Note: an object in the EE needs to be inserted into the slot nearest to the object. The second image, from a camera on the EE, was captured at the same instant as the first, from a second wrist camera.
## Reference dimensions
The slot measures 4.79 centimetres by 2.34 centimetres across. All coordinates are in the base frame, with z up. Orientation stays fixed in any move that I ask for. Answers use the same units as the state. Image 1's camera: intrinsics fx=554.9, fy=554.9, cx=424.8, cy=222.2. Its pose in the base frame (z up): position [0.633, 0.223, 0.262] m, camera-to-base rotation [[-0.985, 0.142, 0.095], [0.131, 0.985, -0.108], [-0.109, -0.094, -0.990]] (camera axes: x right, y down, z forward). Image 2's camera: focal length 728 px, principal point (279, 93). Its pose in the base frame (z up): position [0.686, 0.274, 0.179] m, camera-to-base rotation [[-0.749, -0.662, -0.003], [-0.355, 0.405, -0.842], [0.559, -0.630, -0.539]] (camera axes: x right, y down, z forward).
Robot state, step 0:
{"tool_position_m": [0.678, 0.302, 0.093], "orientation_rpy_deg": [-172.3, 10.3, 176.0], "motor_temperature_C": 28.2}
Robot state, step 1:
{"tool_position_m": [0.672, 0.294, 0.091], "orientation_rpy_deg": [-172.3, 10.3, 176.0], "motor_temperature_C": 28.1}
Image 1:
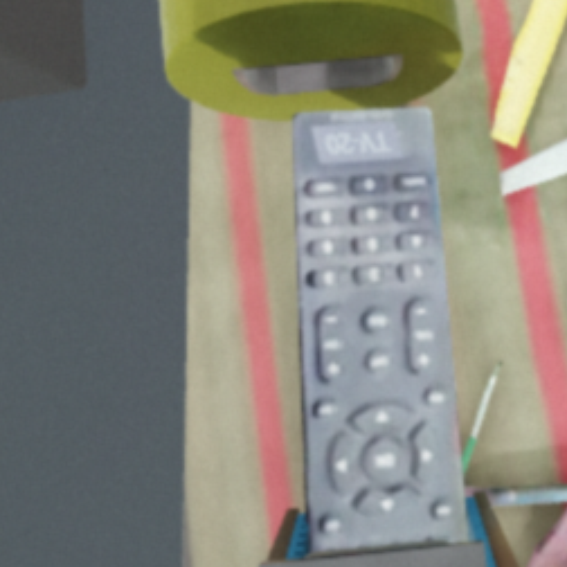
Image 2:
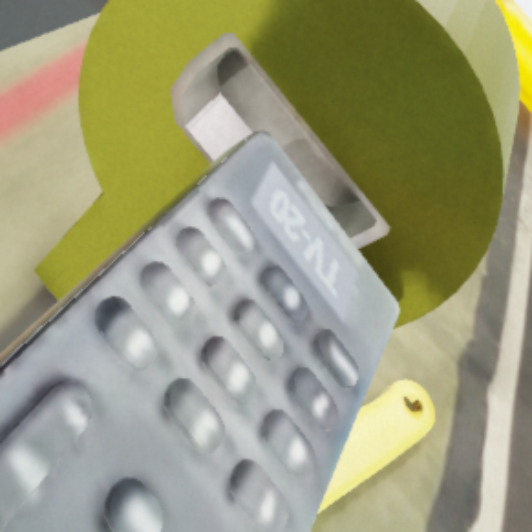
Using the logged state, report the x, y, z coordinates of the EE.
[0.672, 0.294, 0.091]

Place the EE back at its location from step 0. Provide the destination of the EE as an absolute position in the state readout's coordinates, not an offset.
[0.678, 0.302, 0.093]

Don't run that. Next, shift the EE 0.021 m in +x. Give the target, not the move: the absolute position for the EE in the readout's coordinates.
[0.693, 0.294, 0.091]
